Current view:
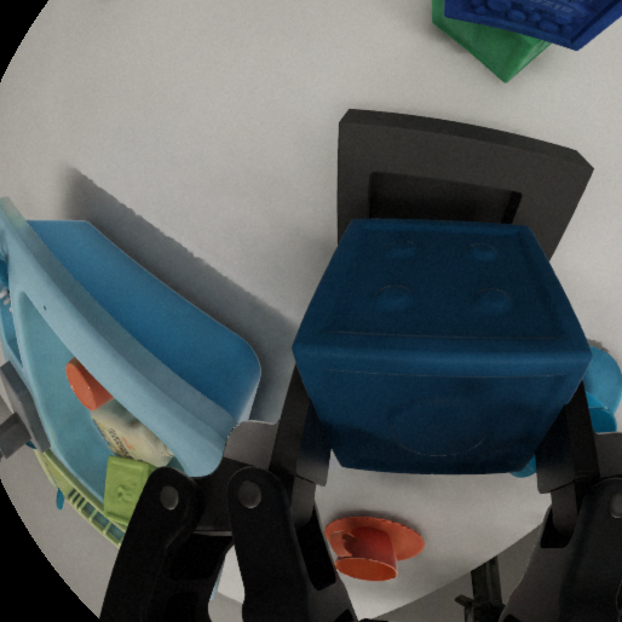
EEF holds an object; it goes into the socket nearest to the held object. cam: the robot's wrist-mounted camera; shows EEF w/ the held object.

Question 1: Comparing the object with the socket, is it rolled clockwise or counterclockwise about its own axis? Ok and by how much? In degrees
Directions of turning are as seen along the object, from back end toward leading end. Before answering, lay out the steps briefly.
Across its leading end, its midline runs from (357, 287) to (515, 294)
Matched to the socket, that would run from (357, 279) to (512, 301)
So it's rolled about 8° counterclockwise
Answer: counterclockwise, 8°
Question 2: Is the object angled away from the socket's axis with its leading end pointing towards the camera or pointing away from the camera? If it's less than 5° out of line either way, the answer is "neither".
away
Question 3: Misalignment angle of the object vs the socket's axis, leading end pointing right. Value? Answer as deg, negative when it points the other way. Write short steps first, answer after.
Leading end at (436, 291)
50 mm back along its center line: (436, 421)
If it were straight, that would be at (444, 435)
The difference has a component of 6.8 px left
At about 4.15 px/mm, that's 6.8 / 4.15 = 1.6 mm
Its back end leans asin(1.6 / 50) = 2° that way, so its leading end points right
Answer: +2
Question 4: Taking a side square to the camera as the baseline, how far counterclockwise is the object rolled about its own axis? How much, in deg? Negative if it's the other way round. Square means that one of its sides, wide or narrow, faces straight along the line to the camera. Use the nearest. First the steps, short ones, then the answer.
Across its leading end, its midline runs from (357, 287) to (515, 294)
Square to the camera, that would run from (357, 290) to (515, 291)
So it's rolled about 3° clockwise
Answer: -3
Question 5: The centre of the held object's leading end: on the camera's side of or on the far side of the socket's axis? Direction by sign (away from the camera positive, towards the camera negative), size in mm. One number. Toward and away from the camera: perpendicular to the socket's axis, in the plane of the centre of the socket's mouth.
+0.3
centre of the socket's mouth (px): (435, 241)
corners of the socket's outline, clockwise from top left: (369, 170), (523, 193), (483, 294), (363, 282)
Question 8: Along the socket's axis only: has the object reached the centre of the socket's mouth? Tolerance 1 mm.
no
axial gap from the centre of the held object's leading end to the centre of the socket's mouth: 27.0 mm
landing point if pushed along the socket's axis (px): (434, 242)
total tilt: 10°
